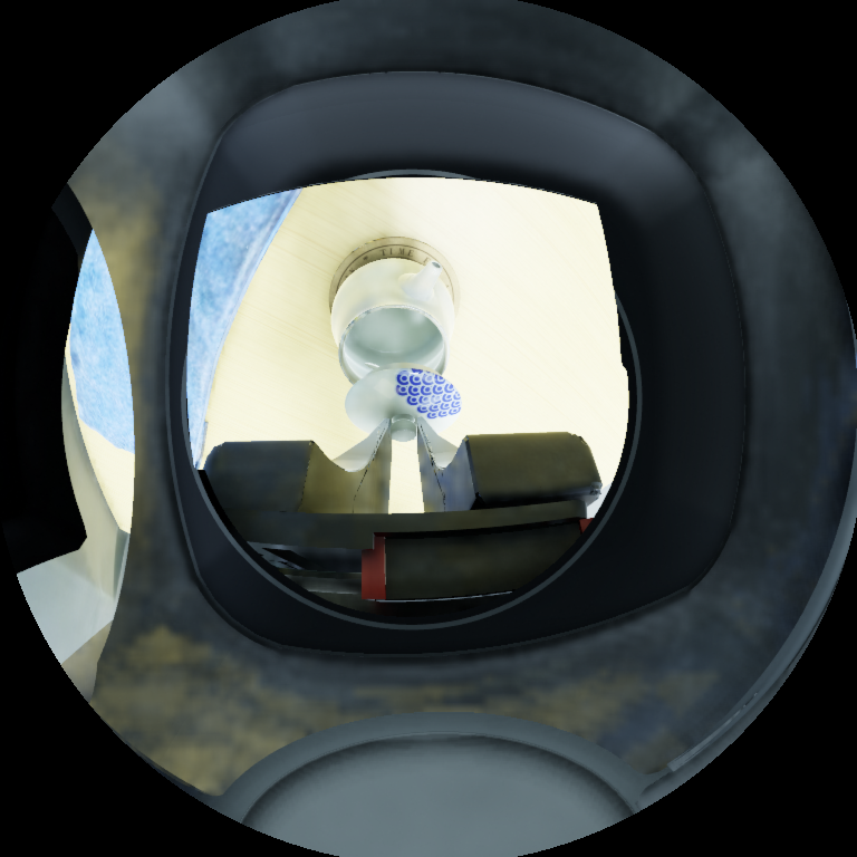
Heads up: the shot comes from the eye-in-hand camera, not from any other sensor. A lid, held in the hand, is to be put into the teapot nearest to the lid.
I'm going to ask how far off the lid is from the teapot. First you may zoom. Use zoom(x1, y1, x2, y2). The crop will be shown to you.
zoom(290, 270, 490, 470)
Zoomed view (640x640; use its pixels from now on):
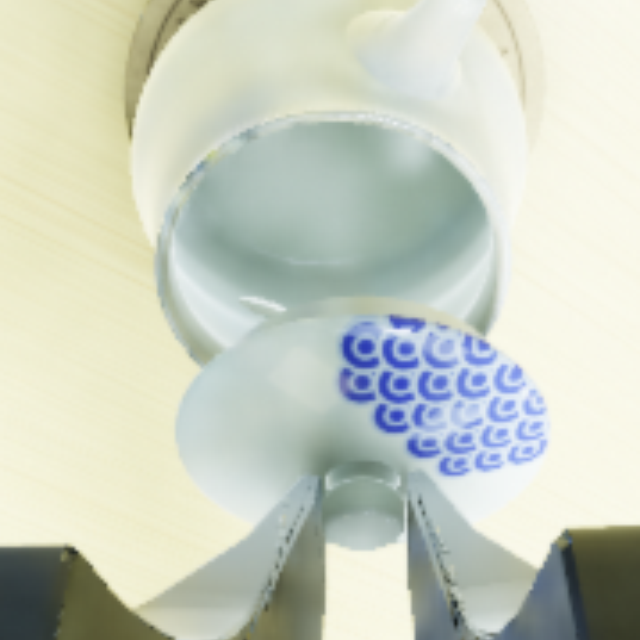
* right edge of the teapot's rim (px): (501, 268)
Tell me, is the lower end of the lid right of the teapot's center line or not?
yes
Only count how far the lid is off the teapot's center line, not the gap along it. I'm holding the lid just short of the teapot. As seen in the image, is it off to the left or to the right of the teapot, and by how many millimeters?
To the right, 4 mm
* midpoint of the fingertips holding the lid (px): (360, 464)
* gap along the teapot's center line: 11 mm
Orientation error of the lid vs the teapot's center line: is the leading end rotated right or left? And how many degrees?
right, 3°
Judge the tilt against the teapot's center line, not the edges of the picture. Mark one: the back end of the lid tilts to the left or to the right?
left
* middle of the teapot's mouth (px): (333, 278)
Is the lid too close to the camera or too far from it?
Too far
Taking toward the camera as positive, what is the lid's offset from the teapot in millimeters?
-18 mm
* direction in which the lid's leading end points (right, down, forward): [-0.05, -0.84, 0.54]
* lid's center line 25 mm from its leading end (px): (362, 517)
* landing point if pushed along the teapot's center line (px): (359, 360)
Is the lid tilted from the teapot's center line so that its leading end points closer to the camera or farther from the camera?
closer
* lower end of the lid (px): (362, 396)
